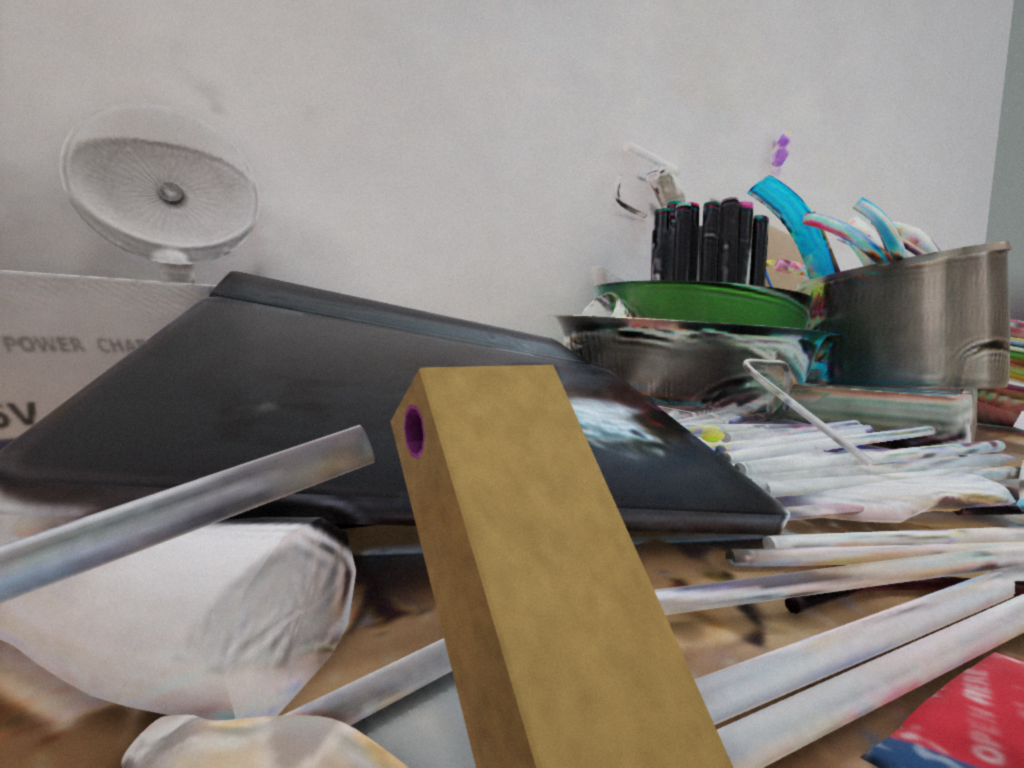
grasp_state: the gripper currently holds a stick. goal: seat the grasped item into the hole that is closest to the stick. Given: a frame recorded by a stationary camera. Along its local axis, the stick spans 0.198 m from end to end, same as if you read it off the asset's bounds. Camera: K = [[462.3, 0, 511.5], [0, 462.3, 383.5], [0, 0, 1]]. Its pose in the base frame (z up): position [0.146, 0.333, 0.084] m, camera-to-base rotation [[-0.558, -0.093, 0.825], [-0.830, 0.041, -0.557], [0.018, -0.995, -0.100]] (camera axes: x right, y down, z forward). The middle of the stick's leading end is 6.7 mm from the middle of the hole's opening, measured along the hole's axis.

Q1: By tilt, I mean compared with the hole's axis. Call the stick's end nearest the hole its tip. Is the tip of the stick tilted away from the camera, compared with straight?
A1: No
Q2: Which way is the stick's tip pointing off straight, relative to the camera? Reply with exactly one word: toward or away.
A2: toward
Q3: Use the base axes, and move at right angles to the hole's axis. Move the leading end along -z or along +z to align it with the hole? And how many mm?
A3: +z, 2 mm
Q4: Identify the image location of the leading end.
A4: (367, 443)
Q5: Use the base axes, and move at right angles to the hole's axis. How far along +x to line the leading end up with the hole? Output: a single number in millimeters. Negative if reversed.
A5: -5
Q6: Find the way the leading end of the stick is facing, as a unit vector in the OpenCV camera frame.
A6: [0.84, -0.29, 0.46]
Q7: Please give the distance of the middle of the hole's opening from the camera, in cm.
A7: 8.3 cm
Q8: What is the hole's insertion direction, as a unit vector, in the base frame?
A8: [0.00, -1.00, 0.00]
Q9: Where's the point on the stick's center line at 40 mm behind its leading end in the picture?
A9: (77, 547)
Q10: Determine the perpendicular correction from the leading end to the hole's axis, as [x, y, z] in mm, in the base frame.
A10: [-4.8, 0.0, 2.3]
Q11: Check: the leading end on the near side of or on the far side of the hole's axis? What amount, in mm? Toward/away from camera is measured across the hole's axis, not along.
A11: Far side, 5 mm
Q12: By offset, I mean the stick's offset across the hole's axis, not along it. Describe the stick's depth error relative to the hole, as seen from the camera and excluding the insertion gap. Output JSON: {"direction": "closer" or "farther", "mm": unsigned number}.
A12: {"direction": "farther", "mm": 5}
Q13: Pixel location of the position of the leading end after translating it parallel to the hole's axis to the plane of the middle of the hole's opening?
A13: (404, 439)
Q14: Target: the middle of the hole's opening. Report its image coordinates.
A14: (413, 431)
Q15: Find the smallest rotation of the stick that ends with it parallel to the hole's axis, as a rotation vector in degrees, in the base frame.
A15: [15, 0, 3]
